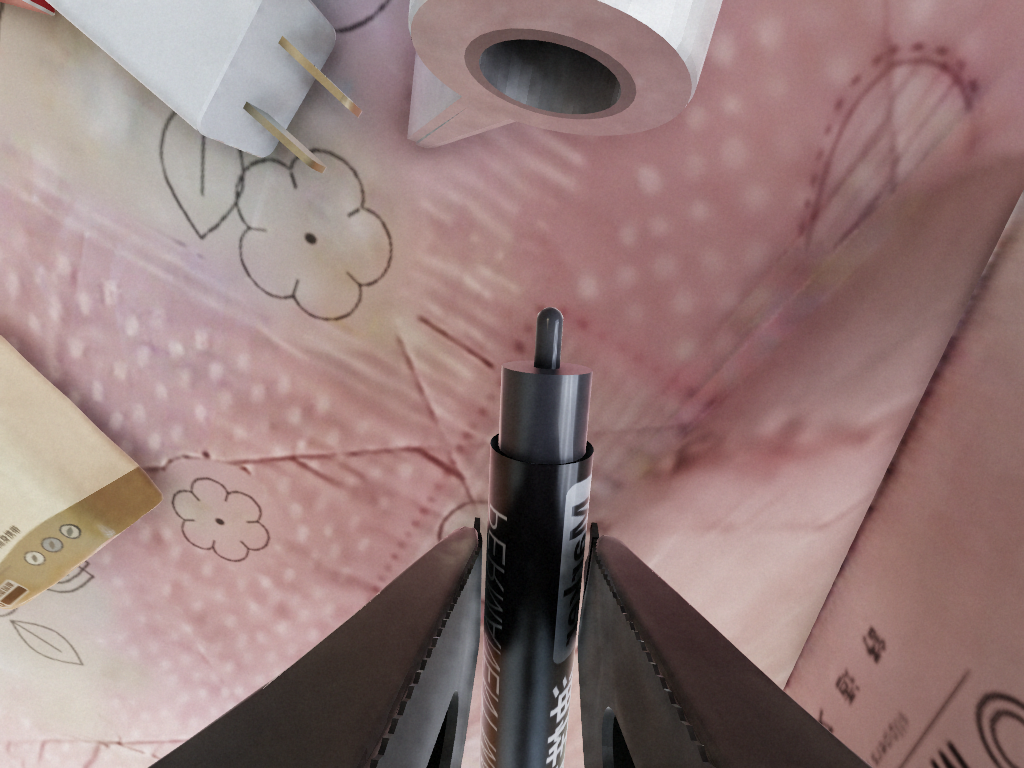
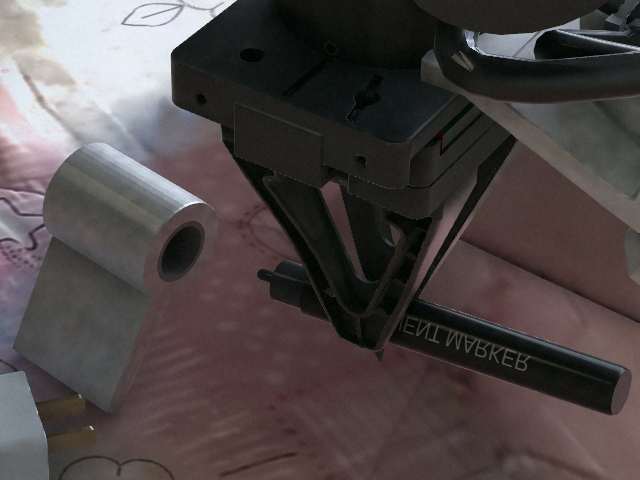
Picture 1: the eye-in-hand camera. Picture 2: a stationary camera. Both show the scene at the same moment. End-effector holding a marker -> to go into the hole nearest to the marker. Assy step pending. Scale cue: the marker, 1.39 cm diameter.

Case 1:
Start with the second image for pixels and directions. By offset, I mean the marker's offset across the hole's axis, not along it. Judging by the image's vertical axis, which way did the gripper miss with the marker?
Up
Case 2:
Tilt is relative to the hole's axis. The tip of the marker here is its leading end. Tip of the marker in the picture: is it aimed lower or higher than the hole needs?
lower
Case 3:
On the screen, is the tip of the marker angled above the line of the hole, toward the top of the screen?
No
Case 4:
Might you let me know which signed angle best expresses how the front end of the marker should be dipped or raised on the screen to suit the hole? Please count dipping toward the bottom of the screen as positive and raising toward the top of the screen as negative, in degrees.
-11°
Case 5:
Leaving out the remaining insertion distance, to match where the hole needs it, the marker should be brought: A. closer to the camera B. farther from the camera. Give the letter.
A
